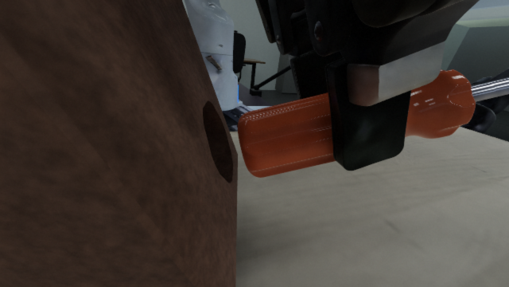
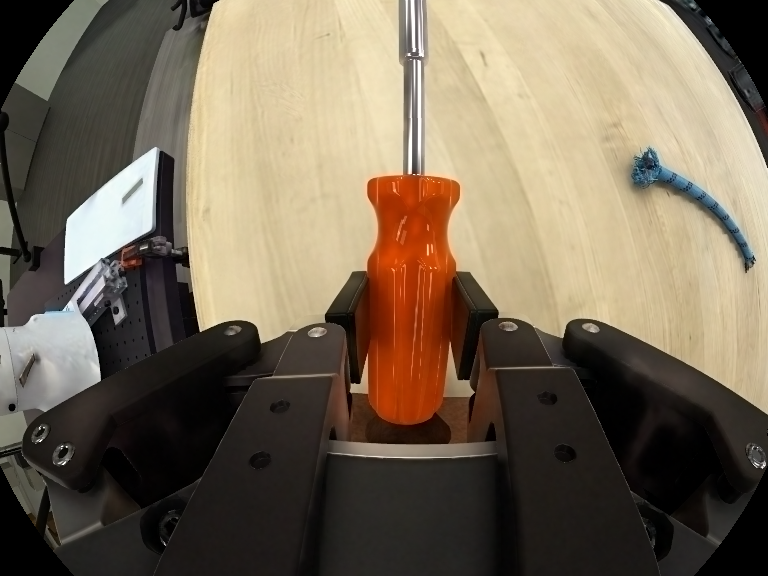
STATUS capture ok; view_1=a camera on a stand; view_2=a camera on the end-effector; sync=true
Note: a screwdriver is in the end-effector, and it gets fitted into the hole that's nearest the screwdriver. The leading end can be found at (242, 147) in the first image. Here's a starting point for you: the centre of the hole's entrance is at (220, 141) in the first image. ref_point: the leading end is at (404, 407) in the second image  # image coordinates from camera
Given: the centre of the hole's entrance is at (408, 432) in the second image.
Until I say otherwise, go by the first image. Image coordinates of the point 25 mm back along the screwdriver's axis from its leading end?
(298, 134)
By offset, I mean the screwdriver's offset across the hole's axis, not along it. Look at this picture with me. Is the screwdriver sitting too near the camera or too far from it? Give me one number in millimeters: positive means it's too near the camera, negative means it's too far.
-5 mm
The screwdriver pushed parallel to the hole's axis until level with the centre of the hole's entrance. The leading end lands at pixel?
(225, 152)
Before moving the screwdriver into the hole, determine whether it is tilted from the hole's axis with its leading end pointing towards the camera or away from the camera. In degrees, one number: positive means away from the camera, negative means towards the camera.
-1
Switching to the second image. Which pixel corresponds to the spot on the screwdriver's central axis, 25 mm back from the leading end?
(408, 353)
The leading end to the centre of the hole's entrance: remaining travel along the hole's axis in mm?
8 mm
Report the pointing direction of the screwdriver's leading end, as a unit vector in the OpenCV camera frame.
[-0.01, 0.96, 0.27]
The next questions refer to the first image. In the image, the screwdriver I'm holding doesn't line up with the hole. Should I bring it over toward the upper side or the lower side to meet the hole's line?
upper
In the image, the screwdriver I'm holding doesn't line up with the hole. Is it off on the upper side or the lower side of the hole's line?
lower
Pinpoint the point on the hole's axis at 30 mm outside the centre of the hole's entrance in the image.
(290, 123)
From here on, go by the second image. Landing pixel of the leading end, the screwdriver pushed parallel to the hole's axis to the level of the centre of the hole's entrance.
(403, 421)
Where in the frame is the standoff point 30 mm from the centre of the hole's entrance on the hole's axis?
(413, 371)
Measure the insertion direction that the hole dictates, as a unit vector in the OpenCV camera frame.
[-0.02, 0.95, 0.30]
